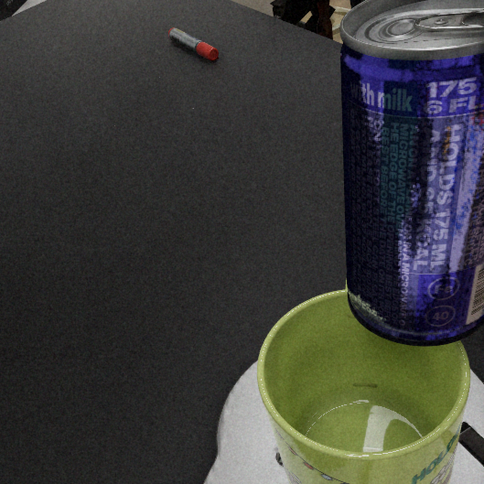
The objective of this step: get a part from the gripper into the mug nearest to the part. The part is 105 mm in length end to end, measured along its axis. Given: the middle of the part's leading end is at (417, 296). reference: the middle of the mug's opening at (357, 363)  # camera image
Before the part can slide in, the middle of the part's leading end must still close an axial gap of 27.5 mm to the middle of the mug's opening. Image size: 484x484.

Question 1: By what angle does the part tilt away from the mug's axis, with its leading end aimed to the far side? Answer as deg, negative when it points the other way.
-5

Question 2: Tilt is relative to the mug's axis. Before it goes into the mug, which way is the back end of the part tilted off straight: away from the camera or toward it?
The back end is tilted 5° away from the camera.

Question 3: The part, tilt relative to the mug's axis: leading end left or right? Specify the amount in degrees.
Left, 2 degrees

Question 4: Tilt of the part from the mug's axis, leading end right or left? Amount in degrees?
Left, 2 degrees

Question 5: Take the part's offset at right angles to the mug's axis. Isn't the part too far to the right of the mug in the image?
Yes

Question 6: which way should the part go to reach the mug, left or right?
left

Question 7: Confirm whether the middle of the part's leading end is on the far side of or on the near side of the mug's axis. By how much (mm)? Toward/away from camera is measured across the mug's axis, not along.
Far side, 13.0 mm

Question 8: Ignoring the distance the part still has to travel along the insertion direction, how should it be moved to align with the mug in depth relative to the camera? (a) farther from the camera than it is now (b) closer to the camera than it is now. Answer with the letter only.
b
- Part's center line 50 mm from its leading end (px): (426, 186)
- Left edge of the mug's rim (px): (263, 359)
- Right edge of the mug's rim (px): (463, 366)
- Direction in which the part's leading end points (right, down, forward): [0.21, 0.73, 0.66]
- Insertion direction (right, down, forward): [0.25, 0.66, 0.70]
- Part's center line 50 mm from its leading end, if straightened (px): (422, 194)
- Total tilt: 5 degrees
